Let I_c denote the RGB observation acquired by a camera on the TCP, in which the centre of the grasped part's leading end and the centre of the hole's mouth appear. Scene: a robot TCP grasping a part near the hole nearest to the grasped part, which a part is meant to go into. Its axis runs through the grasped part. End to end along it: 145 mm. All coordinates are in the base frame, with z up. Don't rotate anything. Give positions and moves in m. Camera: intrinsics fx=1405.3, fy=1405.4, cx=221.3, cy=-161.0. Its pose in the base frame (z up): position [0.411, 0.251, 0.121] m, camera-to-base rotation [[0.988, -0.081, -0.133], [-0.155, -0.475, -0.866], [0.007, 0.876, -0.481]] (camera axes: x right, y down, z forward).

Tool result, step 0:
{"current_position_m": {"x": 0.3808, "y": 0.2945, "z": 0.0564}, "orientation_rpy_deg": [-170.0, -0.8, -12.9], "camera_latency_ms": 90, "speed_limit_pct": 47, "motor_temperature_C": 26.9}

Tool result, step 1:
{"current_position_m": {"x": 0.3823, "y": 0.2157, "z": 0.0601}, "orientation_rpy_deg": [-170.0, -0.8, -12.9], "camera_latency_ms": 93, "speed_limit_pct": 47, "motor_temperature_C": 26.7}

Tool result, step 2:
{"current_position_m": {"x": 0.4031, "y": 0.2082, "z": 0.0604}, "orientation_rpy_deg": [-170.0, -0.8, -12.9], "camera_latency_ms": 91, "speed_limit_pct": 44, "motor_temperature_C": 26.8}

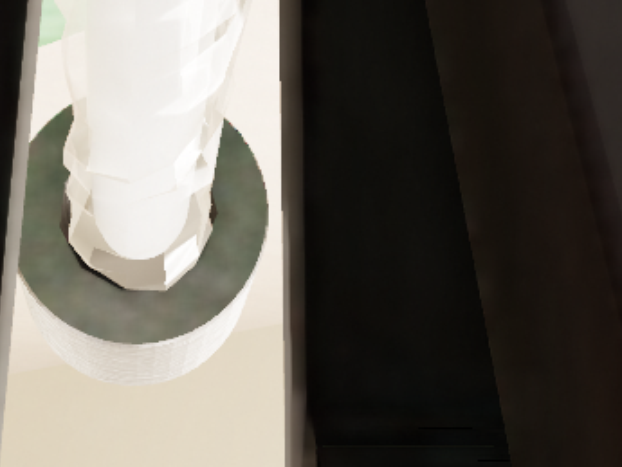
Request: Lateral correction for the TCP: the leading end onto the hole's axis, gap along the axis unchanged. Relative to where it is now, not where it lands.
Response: {"x": -0.0003, "y": 0.0001, "z": -0.0028}
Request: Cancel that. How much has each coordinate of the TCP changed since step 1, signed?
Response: {"x": 0.0208, "y": -0.0075, "z": 0.0003}
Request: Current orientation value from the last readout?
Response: [-170.0, -0.8, -12.9]
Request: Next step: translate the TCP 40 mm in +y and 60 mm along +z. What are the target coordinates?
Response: {"x": 0.4031, "y": 0.2482, "z": 0.1204}
